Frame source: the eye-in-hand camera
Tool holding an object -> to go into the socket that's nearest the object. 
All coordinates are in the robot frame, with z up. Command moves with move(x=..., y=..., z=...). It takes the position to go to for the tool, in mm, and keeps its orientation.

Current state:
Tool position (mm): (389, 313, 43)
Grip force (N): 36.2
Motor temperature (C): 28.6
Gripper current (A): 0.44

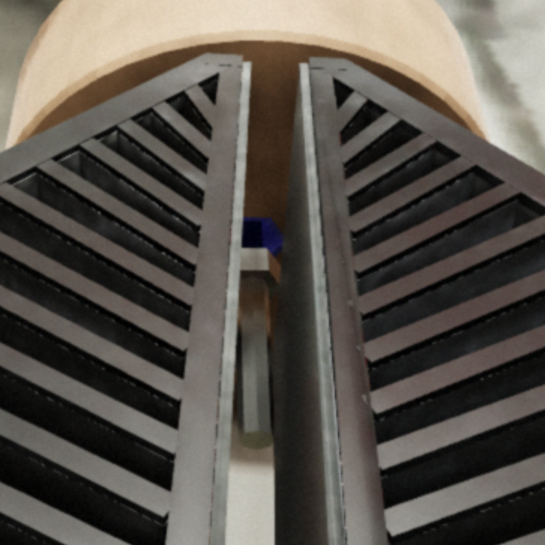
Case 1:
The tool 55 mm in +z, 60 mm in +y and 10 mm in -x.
move(x=379, y=373, z=98)

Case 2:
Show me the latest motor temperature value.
28.6 C
